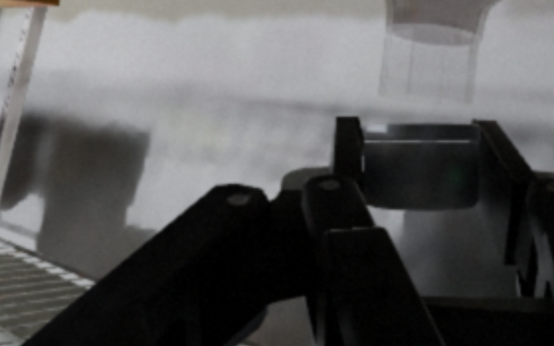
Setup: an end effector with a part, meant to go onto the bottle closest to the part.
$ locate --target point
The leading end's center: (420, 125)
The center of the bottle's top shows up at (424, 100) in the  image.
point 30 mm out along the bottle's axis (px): (410, 215)
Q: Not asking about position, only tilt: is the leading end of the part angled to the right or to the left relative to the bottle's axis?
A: left
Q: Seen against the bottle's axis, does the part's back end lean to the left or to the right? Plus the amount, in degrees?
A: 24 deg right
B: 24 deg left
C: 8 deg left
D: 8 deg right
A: D
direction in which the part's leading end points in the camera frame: [0.01, -0.98, 0.19]
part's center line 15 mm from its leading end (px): (421, 183)
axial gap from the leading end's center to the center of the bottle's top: 6.7 mm
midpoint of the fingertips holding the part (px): (413, 147)
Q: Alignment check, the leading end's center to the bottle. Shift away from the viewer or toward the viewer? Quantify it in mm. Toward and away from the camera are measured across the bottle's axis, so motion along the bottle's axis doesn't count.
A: Can't tell exactly from this view: probably between 3.0 mm toward and 22.0 mm away. I'd look again from closer, or from another side.
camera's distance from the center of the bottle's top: 15.8 cm
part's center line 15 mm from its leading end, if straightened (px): (413, 182)
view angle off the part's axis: 88 deg
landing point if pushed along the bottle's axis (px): (423, 100)
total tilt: 8 deg
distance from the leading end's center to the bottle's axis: 0.4 mm
